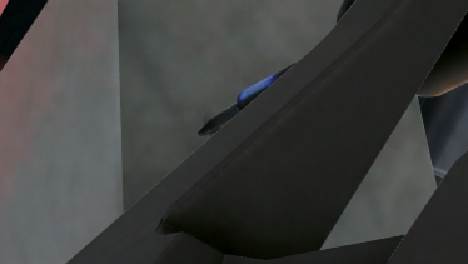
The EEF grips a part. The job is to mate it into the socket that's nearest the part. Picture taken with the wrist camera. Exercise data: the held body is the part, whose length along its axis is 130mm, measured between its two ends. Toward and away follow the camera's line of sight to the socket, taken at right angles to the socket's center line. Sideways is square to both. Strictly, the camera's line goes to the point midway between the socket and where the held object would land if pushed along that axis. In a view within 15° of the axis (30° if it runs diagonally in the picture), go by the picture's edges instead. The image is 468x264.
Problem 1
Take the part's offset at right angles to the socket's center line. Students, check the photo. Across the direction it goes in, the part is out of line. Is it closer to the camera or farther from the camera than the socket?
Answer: Closer

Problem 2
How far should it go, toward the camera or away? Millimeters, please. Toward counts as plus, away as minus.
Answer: -5 mm

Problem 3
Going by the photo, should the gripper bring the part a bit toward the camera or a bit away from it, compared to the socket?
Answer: A bit away from the camera, 5 mm.

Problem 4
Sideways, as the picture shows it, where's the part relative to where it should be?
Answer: Too far left

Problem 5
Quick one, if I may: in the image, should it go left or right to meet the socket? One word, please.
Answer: right

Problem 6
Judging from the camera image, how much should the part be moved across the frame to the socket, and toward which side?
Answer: 2 mm toward the right

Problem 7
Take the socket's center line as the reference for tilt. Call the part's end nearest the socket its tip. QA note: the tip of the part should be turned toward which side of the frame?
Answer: Right

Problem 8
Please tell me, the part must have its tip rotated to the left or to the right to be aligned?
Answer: To the right.
